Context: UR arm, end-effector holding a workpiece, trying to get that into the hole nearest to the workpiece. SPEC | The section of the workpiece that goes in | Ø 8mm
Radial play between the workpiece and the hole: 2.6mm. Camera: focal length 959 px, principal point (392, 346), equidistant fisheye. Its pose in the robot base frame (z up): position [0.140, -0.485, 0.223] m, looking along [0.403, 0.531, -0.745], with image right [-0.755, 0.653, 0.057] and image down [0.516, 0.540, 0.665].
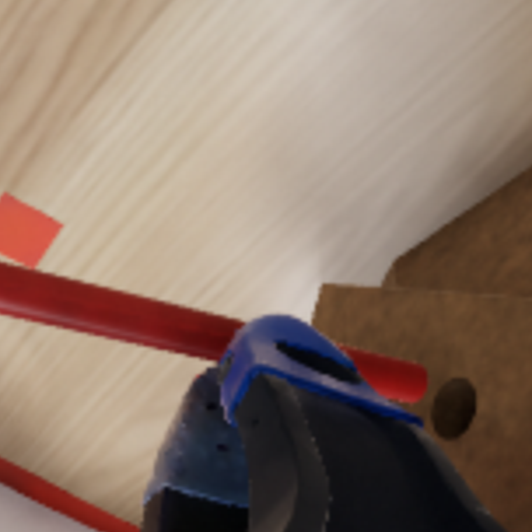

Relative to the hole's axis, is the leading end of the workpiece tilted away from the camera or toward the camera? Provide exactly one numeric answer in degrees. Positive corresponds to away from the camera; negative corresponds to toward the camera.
1.1
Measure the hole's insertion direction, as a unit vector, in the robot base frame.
[-0.19, 0.95, -0.23]
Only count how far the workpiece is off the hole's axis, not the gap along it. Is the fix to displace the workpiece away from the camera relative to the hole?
No
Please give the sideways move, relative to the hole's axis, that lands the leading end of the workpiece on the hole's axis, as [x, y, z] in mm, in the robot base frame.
[0.3, 0.9, 3.4]
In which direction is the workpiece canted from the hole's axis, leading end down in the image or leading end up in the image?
Up
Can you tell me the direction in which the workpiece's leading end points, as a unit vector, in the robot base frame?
[-0.23, 0.93, -0.29]
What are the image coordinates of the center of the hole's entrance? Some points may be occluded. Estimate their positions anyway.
(453, 408)
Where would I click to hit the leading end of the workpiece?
(422, 384)
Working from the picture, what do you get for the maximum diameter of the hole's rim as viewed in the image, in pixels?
65 px
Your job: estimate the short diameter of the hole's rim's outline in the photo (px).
43 px
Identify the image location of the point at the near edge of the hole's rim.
(474, 415)
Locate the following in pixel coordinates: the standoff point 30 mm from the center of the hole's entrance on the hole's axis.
(335, 371)
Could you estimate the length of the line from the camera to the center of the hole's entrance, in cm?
19.3 cm
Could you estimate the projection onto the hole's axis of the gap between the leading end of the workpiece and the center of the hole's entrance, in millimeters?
7.7 mm
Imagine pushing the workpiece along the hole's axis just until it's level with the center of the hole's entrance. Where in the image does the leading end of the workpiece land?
(450, 393)
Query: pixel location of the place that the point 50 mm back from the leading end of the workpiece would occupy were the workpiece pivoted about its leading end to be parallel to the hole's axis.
(204, 313)
